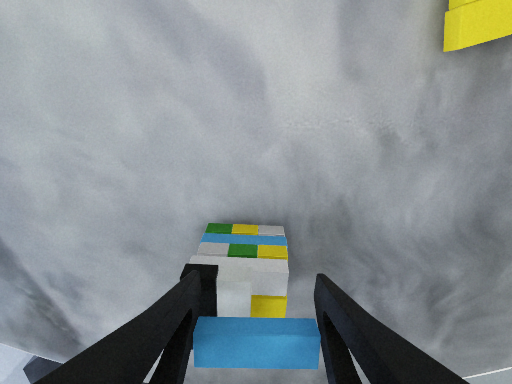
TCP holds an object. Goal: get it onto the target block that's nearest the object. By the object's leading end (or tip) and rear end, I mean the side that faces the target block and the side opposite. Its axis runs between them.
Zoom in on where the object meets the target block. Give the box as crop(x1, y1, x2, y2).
crop(180, 204, 360, 384)
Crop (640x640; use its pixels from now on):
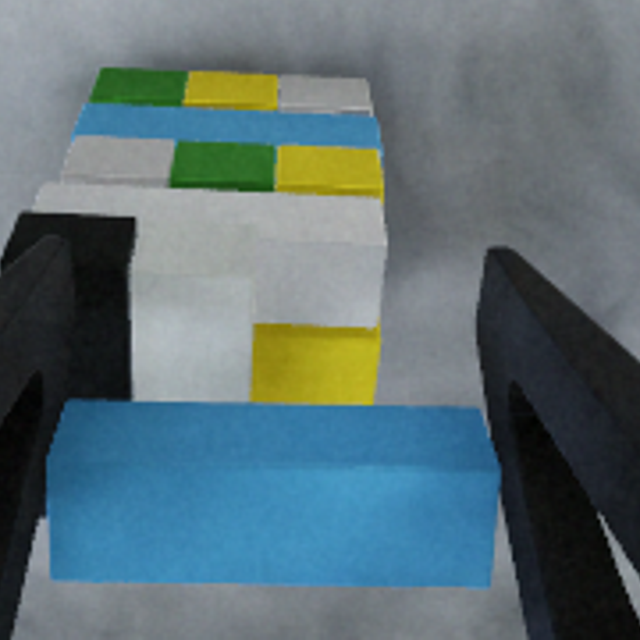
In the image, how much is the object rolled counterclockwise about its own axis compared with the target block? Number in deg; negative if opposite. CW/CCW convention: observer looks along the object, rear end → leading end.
1
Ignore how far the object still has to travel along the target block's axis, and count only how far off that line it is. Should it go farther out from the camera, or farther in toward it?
Farther out from the camera, 11 mm.
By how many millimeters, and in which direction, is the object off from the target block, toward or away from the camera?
11 mm toward the camera
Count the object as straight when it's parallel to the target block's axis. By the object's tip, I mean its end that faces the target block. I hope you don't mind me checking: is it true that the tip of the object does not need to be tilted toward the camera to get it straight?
No
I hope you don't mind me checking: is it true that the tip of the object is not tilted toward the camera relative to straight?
Yes
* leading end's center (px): [272, 458]
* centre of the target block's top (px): [313, 377]
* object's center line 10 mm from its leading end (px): [272, 526]
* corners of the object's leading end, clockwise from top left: [66, 397], [480, 404], [471, 517], [69, 510]
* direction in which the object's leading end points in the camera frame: [0.00, -0.19, 0.98]
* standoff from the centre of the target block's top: 21 mm
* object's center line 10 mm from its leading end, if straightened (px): [270, 541]
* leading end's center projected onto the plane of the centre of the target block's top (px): [274, 323]
